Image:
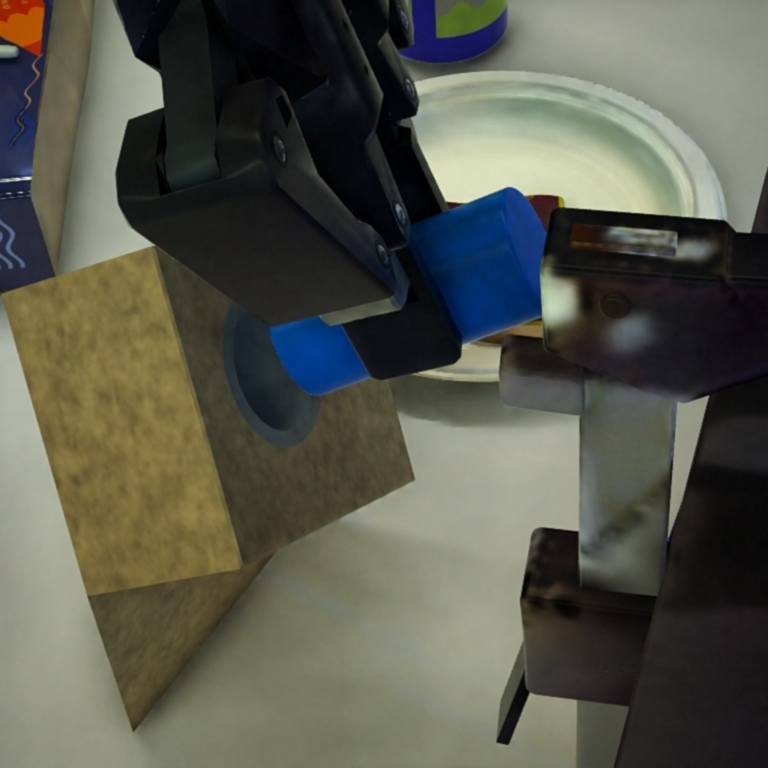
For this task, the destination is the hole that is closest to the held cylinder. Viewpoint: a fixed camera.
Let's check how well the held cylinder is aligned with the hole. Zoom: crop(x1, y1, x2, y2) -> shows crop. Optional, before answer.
crop(140, 160, 600, 620)
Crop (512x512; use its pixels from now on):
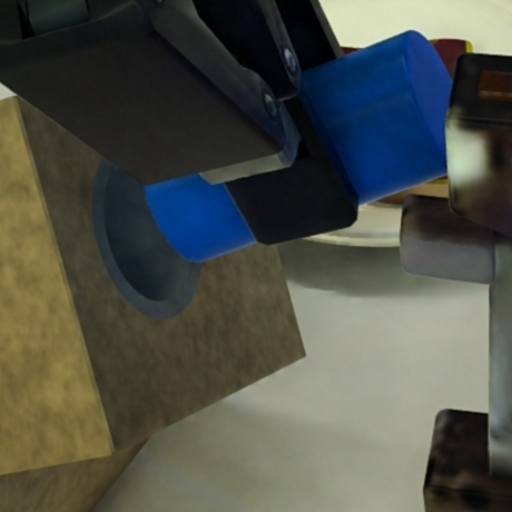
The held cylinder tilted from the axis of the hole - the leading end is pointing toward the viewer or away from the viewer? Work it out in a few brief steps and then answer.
If it were straight, the held cylinder would be seen about 57° from end-on
It's seen about 65° from end-on
Its rear end leans 65 - 57 = 8° away from the viewer, so its leading end points toward the viewer
Answer: toward
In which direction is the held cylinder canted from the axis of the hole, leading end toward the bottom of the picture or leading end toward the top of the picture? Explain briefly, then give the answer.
Leading end at [176, 197]
50 mm back along its center line: [392, 116]
If it were straight, that would be at [387, 141]
The difference has a component of 24.0 px toward the top of the picture
At about 5.14 px/mm, that's 24.0 / 5.14 = 4.7 mm
Its rear end leans asin(4.7 / 50) = 5° that way, so its leading end points toward the bottom of the picture
Answer: down
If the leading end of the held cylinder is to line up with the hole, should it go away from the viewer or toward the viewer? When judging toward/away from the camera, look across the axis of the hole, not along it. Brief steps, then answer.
Leading end at [176, 197], hole at [149, 229]
Gap along the axis ≈ 10.4 mm
Pushed straight in, it lands at [136, 207]
Its miss has a component of 7.1 px toward the viewer
Scale that way ≈ 2.65 px/mm
Offset = 7.1 / 2.65 = 2.7 mm
Answer: away
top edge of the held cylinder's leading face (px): [153, 131]
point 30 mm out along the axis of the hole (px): [268, 198]
